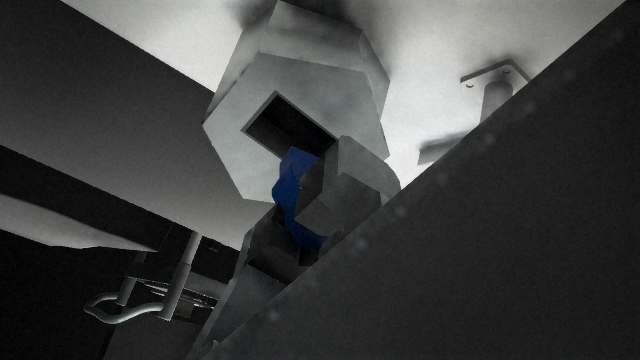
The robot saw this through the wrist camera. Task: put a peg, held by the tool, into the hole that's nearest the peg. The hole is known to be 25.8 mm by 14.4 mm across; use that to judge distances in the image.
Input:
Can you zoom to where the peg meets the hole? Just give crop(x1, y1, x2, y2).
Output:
crop(210, 50, 460, 300)
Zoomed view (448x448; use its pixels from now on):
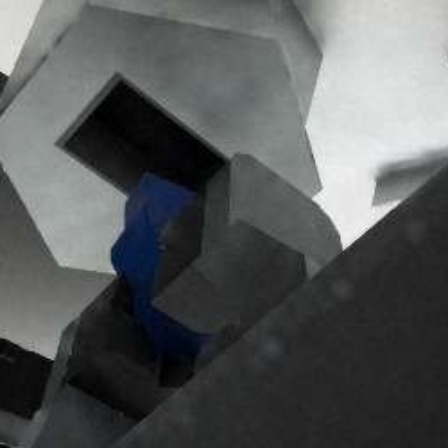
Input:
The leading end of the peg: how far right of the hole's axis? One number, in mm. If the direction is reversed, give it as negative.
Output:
+5
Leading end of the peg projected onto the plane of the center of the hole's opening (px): (189, 184)
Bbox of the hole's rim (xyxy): [62, 79, 249, 236]
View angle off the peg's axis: 40°
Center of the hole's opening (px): (157, 163)
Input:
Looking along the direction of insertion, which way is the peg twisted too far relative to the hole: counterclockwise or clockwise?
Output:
counterclockwise
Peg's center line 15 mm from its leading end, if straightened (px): (189, 271)
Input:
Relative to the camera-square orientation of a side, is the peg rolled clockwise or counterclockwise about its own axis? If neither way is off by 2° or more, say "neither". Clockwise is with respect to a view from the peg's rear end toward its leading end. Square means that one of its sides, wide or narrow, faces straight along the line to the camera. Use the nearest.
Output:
Clockwise
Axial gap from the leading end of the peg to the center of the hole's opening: 8 mm
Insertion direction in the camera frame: [-0.01, -0.57, 0.82]
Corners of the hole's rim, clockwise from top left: (120, 79), (249, 179), (190, 236), (62, 146)
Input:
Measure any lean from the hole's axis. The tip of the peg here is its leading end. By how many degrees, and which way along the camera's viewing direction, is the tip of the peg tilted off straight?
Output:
7° toward the camera
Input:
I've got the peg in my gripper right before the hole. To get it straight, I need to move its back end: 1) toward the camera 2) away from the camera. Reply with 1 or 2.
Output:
1
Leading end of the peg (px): (189, 210)
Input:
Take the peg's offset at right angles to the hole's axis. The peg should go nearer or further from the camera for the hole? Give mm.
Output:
Nearer, 4 mm.
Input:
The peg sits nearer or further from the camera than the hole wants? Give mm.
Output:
Further, 4 mm.
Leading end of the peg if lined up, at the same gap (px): (156, 188)
